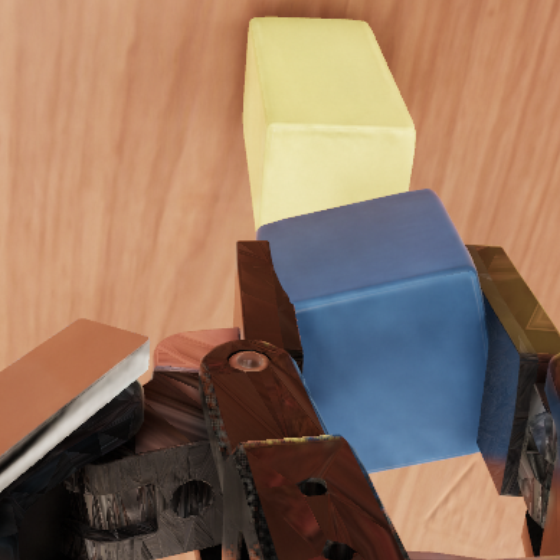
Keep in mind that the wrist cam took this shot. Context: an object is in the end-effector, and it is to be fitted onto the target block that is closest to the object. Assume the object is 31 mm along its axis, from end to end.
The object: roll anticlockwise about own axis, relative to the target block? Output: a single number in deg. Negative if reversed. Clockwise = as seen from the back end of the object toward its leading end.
16

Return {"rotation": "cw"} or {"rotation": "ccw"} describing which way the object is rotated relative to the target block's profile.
{"rotation": "ccw"}
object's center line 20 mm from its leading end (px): (375, 345)
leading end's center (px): (358, 283)

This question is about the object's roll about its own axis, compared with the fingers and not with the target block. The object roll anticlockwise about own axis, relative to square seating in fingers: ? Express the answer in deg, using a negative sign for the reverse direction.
15
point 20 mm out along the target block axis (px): (350, 249)
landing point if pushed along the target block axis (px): (332, 184)

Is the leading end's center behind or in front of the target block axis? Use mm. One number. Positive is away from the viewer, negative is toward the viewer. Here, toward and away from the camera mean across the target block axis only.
-2.4
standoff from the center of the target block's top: 34.1 mm
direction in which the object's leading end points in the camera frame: [0.01, -0.38, 0.93]

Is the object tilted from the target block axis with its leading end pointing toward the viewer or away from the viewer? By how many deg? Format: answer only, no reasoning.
8° away
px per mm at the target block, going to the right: 5.1
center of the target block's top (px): (335, 194)
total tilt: 8°
